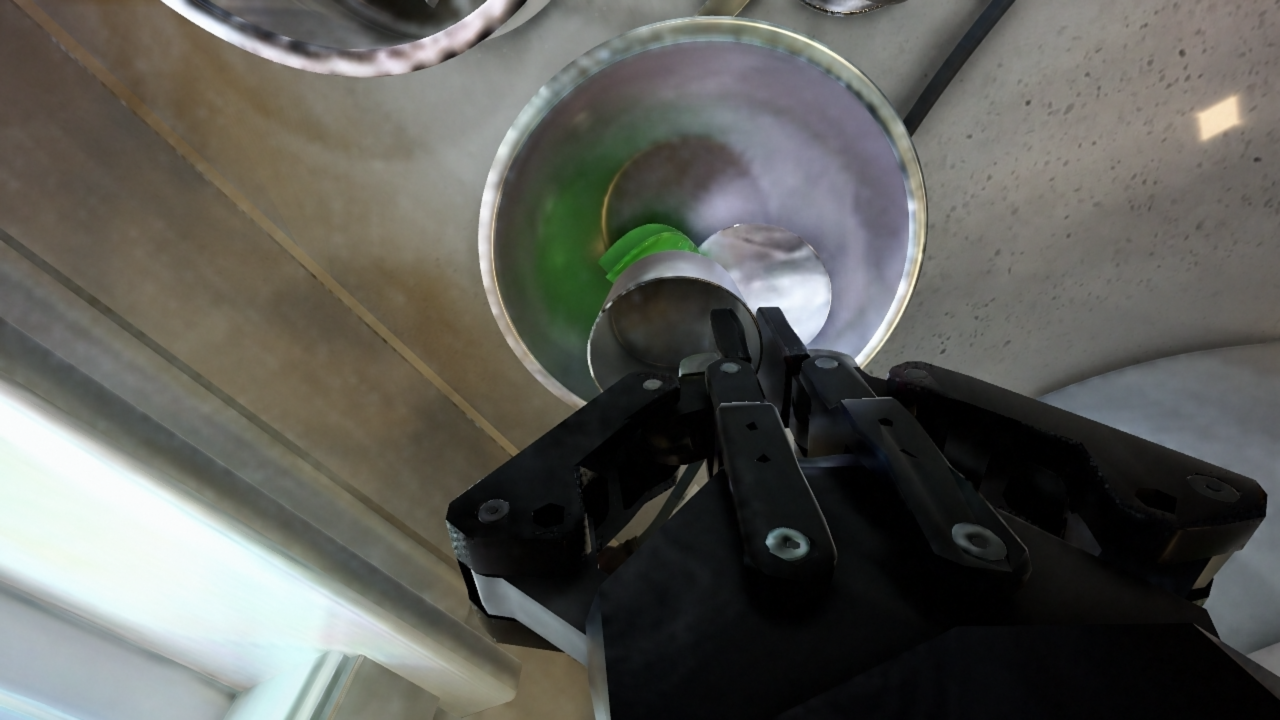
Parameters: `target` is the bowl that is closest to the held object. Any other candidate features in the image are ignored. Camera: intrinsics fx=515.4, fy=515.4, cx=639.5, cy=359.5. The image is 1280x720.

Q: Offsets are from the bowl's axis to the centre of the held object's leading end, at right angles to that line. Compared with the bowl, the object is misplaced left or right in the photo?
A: Left
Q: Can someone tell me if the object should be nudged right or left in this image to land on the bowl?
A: It should be nudged right.
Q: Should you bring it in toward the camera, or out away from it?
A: Out away from it
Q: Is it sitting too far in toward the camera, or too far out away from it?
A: Too far in toward the camera
